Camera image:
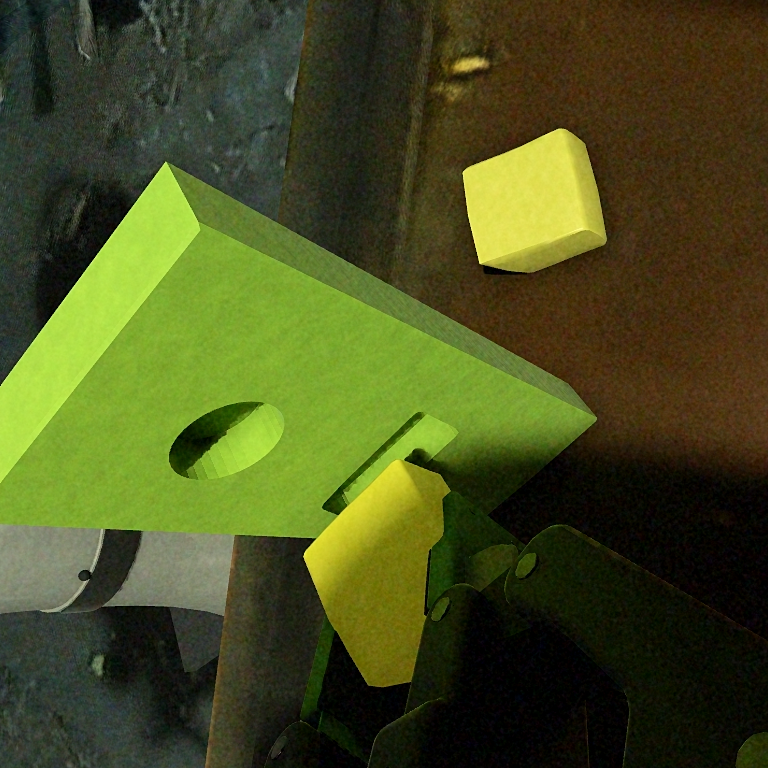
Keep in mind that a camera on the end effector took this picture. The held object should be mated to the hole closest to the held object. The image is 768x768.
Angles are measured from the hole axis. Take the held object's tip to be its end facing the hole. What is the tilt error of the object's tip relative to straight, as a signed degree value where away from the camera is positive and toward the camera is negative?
+3.5°

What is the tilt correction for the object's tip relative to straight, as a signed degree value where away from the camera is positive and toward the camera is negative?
-3.5°

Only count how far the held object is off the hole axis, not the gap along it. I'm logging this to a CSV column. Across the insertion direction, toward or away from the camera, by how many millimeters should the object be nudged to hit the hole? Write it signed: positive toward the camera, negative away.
-2.5

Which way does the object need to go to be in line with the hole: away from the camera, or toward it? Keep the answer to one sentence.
It needs to go away from the camera.

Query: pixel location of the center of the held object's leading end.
[367, 515]

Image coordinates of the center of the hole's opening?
[387, 471]

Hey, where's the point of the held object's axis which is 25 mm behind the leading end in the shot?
[418, 607]

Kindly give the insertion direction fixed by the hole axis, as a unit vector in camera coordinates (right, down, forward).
[-0.46, -0.72, 0.53]

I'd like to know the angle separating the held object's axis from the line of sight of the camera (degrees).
63.3°

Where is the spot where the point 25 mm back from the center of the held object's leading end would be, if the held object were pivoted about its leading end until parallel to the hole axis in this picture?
[419, 609]

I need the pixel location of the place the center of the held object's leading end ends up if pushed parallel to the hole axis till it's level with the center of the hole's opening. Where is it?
[352, 486]
